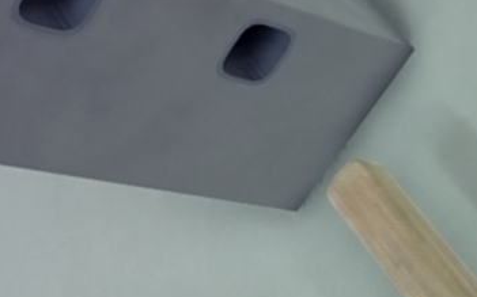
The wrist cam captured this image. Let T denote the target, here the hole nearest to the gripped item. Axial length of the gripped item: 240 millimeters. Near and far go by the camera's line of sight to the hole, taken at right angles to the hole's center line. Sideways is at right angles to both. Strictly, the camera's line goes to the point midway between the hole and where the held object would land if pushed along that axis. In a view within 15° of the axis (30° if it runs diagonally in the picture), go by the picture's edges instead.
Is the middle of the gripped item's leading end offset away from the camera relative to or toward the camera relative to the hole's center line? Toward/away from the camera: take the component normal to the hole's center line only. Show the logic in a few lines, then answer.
Leading end at (349, 175), hole at (256, 53)
Gap along the axis ≈ 23.4 mm
Pushed straight in, it lands at (269, 71)
Its miss has a component of 22.2 px away from the camera
Scale that way ≈ 4.66 px/mm
Offset = 22.2 / 4.66 = 4.8 mm
Final answer: away

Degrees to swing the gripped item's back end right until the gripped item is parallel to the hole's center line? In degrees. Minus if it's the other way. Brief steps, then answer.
Leading end at (349, 175)
10 mm back along its center line: (389, 224)
If it were straight, that would be at (388, 225)
The difference has a component of 1.4 px right
At about 7.69 px/mm, that's 1.4 / 7.69 = 0.2 mm
Its back end leans asin(0.2 / 10) = 1° that way, so its leading end points left
Final answer: -1

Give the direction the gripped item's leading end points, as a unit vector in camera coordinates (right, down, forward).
[-0.53, -0.64, 0.56]
